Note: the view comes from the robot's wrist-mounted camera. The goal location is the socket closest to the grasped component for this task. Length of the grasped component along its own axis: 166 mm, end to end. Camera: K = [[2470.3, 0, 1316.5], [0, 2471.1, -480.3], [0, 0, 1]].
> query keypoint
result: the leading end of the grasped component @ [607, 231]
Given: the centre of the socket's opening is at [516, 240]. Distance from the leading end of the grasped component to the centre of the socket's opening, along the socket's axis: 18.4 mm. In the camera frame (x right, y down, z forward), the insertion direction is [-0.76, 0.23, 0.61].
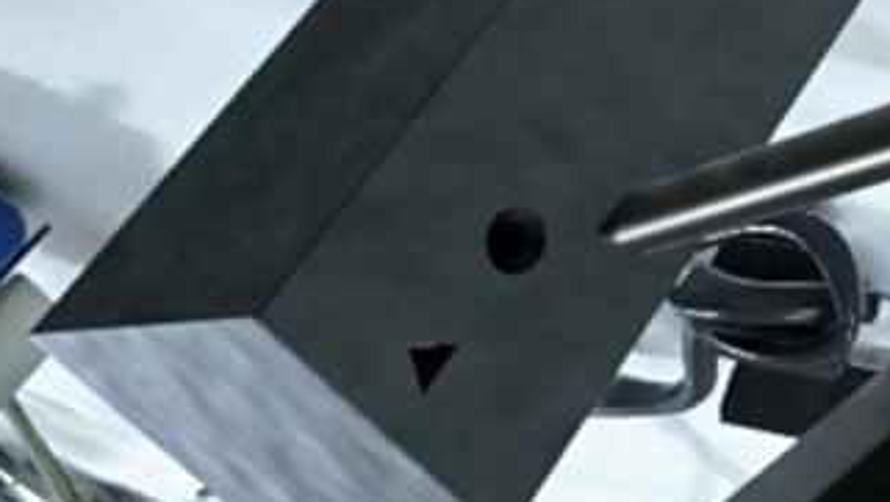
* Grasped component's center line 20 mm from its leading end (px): [712, 198]
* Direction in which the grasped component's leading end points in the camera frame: [-0.64, 0.34, 0.69]
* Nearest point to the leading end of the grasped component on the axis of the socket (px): [629, 228]
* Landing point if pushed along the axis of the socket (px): [494, 243]
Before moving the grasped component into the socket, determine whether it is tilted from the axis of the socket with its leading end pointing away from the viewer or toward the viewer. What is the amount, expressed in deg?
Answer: 9 deg away
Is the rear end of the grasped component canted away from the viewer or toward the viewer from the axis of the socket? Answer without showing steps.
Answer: Toward
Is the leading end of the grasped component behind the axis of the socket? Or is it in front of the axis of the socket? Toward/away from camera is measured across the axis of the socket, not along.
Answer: In front
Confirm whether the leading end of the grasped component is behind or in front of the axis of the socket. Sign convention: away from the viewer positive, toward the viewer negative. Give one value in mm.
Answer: -2.3
